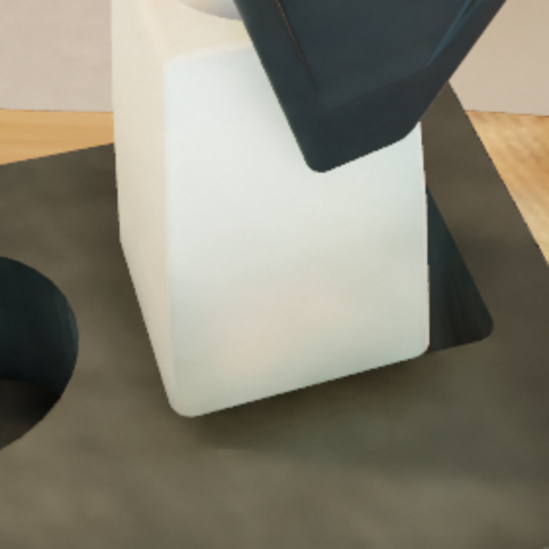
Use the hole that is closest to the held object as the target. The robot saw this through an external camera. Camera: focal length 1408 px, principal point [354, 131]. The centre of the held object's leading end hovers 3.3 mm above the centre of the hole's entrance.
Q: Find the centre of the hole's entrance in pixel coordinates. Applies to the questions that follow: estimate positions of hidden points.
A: [333, 267]
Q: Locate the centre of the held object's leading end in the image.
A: [270, 292]
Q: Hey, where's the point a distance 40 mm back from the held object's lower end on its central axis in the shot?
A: [259, 71]
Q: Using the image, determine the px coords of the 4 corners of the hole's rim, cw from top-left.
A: [179, 203], [412, 155], [500, 335], [239, 398]
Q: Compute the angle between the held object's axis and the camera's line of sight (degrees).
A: 41°
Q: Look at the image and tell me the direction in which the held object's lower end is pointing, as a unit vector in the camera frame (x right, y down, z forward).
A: [-0.01, 0.74, 0.67]
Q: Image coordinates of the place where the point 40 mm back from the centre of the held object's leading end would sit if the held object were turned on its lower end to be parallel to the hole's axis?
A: [263, 76]
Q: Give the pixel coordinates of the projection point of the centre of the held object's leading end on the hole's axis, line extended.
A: [333, 251]
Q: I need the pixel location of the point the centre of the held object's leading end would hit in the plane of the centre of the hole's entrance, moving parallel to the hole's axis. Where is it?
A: [270, 307]
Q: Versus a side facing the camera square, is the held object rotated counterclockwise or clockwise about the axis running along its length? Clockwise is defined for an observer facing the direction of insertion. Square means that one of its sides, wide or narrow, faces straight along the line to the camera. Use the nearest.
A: counterclockwise
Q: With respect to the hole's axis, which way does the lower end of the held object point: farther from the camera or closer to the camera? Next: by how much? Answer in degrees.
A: closer, 1°
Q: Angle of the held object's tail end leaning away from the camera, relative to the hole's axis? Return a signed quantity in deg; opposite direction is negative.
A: 1
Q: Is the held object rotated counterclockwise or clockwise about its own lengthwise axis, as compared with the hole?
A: counterclockwise
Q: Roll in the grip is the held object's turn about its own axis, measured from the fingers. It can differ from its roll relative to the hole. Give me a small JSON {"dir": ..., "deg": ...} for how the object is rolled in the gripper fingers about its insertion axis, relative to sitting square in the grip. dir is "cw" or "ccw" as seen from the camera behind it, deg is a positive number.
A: {"dir": "ccw", "deg": 2}
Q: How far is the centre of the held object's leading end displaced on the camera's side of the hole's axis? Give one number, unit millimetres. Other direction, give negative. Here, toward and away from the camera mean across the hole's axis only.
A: 7.5
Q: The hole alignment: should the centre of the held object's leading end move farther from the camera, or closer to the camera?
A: farther
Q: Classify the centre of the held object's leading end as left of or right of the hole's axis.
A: left
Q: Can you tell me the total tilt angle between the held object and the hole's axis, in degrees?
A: 1°
